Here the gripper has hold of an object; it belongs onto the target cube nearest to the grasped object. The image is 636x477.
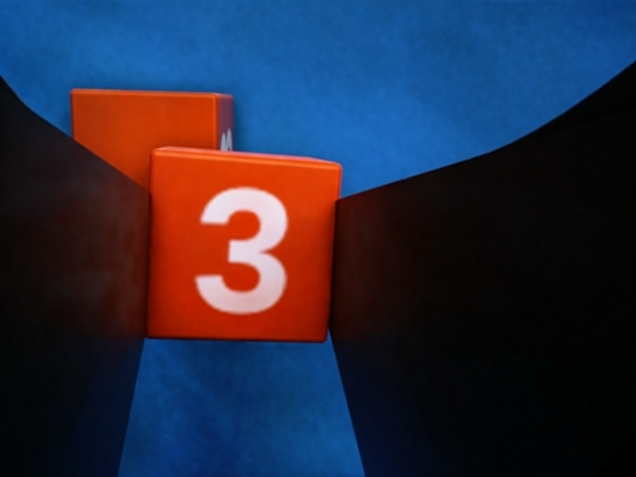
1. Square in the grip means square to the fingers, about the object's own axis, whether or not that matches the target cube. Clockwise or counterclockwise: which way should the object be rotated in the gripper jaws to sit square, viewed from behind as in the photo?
Counterclockwise

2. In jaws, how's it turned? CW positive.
+2°

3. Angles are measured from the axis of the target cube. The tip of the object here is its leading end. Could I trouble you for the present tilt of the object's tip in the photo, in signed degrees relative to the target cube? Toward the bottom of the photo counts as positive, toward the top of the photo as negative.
+3°

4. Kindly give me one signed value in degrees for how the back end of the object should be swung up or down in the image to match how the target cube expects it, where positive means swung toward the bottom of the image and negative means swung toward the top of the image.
+3°

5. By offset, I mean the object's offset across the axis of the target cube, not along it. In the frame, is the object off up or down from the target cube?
down

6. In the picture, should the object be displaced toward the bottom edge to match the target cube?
No

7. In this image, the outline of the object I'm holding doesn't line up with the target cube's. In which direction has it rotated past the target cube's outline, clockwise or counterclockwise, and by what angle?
Clockwise, 3°.

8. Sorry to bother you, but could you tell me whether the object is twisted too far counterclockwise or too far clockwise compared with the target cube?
Clockwise

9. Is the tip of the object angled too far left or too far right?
Too far left

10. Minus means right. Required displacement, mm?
18.8 mm
